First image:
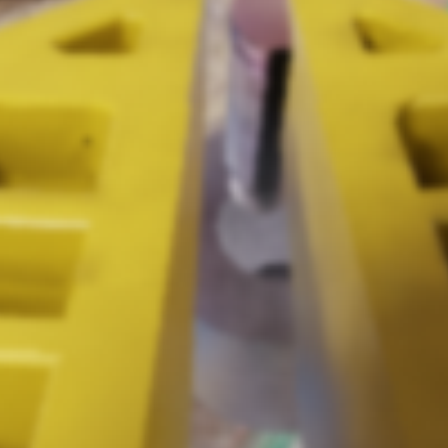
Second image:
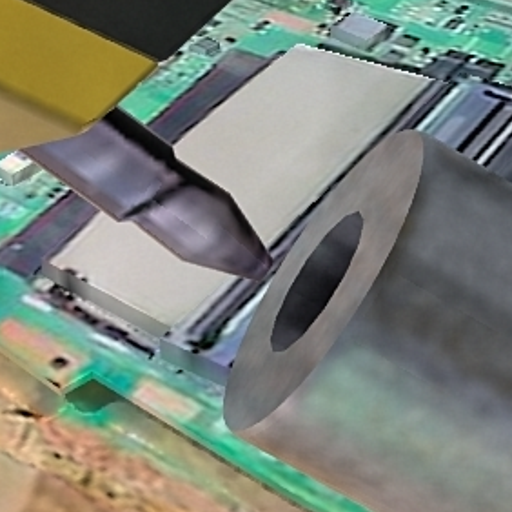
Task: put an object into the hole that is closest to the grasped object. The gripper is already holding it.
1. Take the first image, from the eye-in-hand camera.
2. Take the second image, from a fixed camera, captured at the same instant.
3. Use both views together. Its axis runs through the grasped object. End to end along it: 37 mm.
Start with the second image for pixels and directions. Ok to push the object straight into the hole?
Not yet. Tilt the object's rear end 5.7 degrees down in the image, pivoting on its leading end. Then slide it straight in.
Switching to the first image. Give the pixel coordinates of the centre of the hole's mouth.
(280, 224)
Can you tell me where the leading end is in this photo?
(261, 206)
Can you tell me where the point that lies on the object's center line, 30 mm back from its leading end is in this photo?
(275, 55)
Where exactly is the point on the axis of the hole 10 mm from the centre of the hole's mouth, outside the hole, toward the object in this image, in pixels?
(278, 177)
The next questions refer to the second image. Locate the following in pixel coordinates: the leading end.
(265, 270)
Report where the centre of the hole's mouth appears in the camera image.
(315, 282)
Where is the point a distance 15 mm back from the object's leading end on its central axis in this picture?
(100, 151)
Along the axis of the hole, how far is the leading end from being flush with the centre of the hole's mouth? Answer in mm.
4 mm
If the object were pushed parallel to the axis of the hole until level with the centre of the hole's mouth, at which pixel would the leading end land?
(311, 296)
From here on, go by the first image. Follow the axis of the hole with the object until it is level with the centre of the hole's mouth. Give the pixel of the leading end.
(263, 224)
